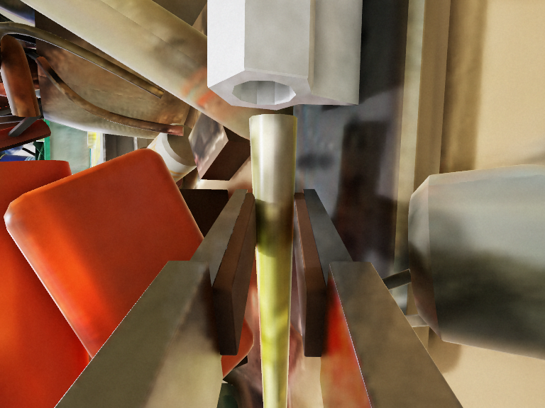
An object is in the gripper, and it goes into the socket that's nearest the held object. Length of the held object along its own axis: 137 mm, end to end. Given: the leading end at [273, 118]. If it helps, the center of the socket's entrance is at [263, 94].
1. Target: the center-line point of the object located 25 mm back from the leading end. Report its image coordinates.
[273, 200]
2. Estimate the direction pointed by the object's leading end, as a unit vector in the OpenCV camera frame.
[-0.01, -0.99, -0.17]
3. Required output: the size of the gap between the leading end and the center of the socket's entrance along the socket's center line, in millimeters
7.8 mm
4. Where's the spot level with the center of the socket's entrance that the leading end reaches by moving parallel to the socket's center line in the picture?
[273, 91]
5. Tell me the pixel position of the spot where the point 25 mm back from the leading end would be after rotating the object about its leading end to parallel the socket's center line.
[271, 201]
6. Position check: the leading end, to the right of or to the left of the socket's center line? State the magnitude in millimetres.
Right, 3.0 mm
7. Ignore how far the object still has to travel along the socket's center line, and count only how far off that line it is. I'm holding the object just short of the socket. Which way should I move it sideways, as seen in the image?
Left.
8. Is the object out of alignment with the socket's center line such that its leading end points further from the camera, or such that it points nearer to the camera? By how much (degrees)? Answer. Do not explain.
Nearer, 6 degrees
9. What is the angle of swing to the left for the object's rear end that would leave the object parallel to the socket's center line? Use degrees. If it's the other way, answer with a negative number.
2
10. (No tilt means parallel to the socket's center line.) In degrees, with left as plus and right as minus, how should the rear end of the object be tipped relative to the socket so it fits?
+2°
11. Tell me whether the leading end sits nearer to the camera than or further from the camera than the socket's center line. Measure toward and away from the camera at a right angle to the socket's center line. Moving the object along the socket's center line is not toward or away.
Nearer
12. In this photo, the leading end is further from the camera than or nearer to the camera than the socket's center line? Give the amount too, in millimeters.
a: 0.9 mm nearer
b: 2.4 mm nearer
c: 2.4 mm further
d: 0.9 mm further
b
